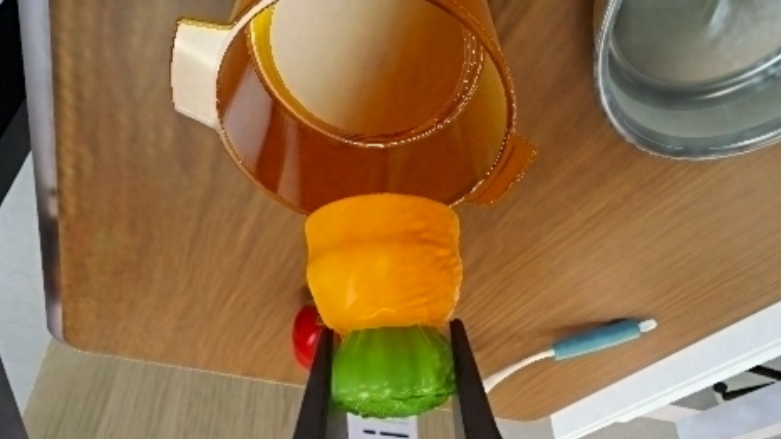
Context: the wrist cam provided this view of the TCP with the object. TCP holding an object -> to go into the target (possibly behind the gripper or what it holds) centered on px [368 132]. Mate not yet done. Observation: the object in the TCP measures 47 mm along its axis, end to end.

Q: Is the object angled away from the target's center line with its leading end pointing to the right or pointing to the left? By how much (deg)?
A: left, 3°

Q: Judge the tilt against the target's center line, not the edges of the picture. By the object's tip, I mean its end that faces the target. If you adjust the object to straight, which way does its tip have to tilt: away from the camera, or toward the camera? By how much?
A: Away from the camera, 18 degrees

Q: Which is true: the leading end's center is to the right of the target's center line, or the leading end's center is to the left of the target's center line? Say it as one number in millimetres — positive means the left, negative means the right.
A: -4.4
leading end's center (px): [383, 225]
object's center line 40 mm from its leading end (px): [391, 387]
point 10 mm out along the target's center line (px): [367, 156]
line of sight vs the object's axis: 67°
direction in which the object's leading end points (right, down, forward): [-0.07, -0.97, 0.25]
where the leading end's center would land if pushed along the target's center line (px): [383, 133]
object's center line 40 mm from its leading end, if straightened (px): [384, 372]
